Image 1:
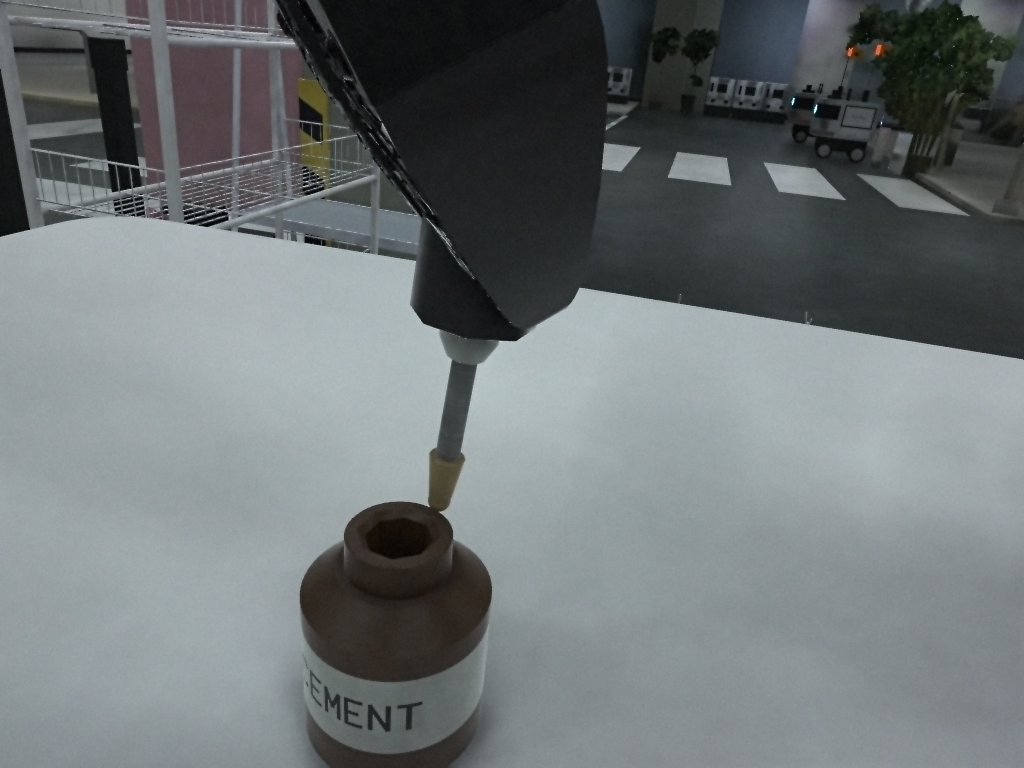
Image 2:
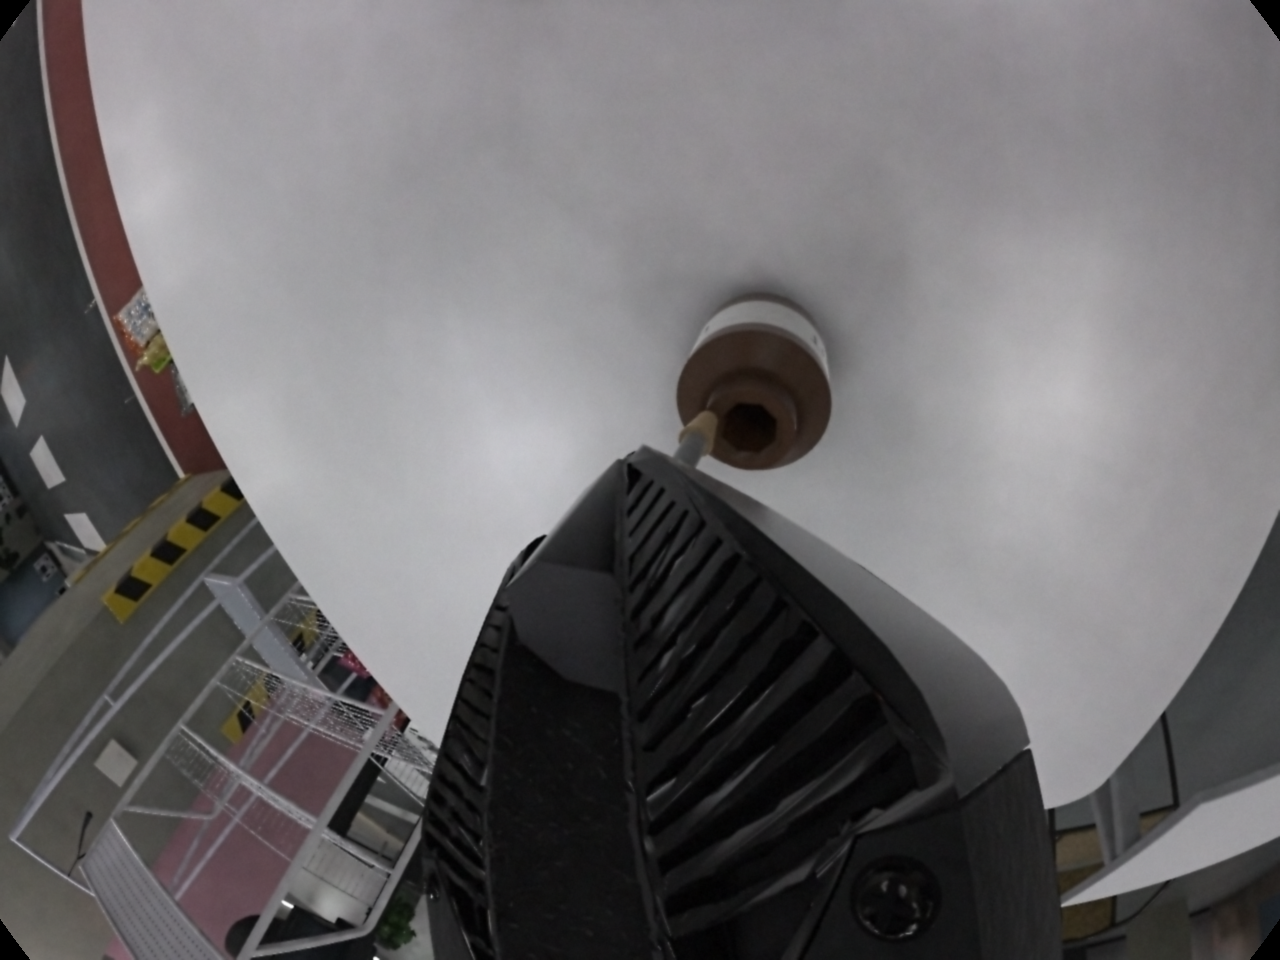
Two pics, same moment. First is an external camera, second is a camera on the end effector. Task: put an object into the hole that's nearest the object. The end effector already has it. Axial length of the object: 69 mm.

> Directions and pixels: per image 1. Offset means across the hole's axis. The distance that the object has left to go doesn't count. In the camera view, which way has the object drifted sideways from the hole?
To the right
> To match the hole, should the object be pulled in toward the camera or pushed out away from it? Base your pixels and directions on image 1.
Pulled in
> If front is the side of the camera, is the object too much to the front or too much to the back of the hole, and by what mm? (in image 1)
Too much to the back, 5.9 mm.
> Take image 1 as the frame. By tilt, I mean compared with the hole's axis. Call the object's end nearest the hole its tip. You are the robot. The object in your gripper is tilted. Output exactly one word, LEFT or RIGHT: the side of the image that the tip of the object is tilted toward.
LEFT
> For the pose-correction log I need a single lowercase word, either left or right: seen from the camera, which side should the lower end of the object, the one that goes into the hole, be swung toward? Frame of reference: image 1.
right
